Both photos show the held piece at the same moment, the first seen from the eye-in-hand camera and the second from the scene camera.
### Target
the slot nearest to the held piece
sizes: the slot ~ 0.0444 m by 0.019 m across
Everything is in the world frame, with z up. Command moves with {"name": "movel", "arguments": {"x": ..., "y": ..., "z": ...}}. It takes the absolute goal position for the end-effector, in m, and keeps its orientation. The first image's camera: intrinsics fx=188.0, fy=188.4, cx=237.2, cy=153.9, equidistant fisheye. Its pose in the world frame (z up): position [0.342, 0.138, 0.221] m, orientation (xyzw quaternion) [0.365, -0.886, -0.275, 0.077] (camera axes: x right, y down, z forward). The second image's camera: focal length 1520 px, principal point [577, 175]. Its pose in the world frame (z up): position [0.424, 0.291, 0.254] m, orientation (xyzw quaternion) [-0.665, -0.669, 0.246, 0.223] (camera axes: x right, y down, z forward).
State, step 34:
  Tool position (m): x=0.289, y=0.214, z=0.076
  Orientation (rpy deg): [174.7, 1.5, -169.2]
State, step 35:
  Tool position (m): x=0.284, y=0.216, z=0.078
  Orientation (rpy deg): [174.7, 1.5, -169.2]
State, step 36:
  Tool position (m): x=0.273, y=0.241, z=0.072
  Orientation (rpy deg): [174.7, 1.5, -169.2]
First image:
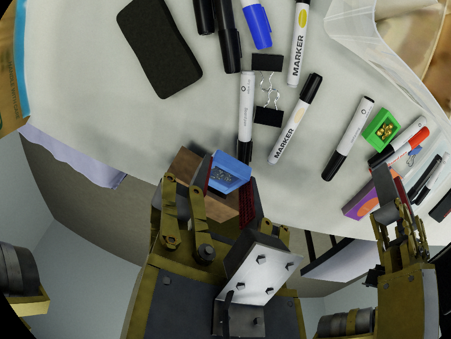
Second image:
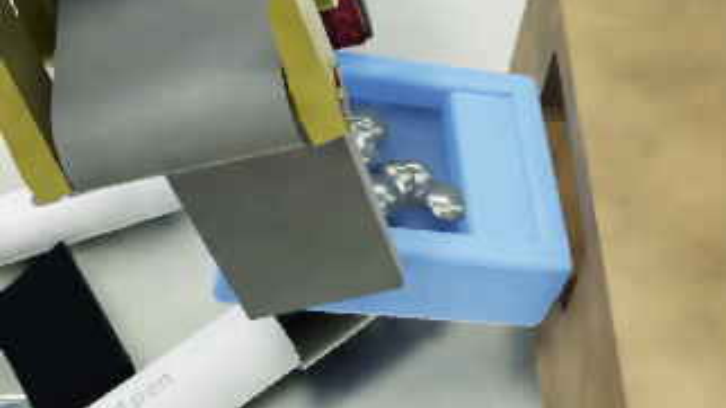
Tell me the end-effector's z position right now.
0.072

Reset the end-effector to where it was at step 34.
{"name": "movel", "arguments": {"x": 0.289, "y": 0.214, "z": 0.076}}
